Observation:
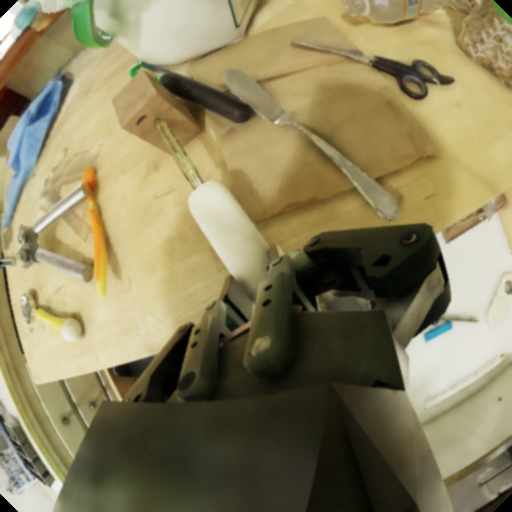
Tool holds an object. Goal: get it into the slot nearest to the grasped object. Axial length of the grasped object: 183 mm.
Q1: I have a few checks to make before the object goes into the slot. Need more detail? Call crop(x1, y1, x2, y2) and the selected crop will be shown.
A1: crop(100, 70, 200, 170)
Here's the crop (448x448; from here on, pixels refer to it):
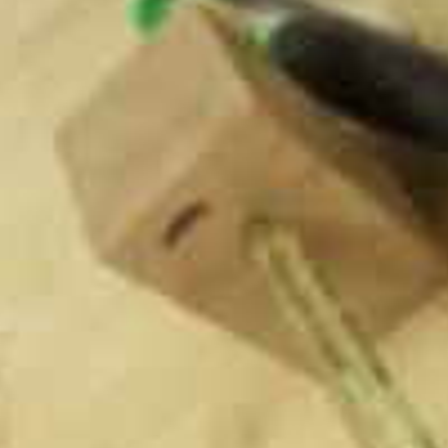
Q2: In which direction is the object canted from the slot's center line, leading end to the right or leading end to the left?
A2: Left
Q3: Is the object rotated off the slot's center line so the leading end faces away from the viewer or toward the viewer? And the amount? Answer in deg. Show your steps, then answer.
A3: If it were straight, the object would be seen about 41° from end-on
It's seen about 52° from end-on
Its rear end leans 52 - 41 = 11° away from the viewer, so its leading end points toward the viewer
Answer: 11 deg toward
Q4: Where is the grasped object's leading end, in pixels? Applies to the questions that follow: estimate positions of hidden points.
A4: x=244, y=215
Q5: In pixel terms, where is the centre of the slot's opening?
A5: x=182, y=222
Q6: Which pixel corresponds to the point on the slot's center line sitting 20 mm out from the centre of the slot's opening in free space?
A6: x=215, y=292
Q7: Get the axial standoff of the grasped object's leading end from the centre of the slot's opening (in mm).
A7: 3.5
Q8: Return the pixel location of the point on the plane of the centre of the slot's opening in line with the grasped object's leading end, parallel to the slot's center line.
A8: x=238, y=204
